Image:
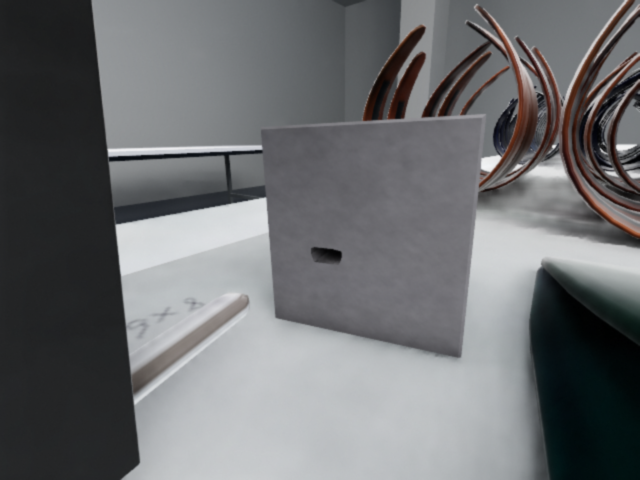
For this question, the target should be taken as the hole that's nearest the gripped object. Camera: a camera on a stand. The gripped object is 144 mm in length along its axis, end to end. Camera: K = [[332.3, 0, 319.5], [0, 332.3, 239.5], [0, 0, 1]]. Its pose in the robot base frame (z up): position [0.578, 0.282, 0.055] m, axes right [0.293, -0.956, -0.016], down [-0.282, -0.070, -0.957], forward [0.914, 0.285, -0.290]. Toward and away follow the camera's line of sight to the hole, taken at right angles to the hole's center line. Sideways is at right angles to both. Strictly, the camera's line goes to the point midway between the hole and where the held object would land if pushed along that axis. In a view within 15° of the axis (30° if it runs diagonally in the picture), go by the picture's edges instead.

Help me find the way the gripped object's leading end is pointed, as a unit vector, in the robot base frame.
[0.98, -0.20, 0.08]
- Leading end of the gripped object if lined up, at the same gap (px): (251, 314)
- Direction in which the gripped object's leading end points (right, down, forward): [0.47, -0.34, 0.82]
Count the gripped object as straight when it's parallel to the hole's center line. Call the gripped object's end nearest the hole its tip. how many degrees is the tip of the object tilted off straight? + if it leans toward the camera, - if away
+5.7°
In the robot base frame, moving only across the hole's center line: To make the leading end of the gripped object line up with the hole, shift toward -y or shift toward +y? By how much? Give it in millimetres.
-y, 2.6 mm
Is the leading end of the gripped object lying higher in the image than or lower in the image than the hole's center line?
Higher
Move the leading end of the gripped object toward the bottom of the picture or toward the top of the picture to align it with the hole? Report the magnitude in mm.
Down, 3.4 mm
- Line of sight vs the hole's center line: 30.4°
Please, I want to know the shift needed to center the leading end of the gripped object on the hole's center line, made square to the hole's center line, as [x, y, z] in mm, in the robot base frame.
[-0.3, -2.6, -2.3]
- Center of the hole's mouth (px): (326, 255)
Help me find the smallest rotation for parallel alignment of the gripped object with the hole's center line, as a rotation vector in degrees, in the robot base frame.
[1, 4, 4]
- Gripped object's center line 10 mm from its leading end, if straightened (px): (200, 327)
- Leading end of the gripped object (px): (239, 300)
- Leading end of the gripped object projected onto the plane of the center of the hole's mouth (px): (317, 247)
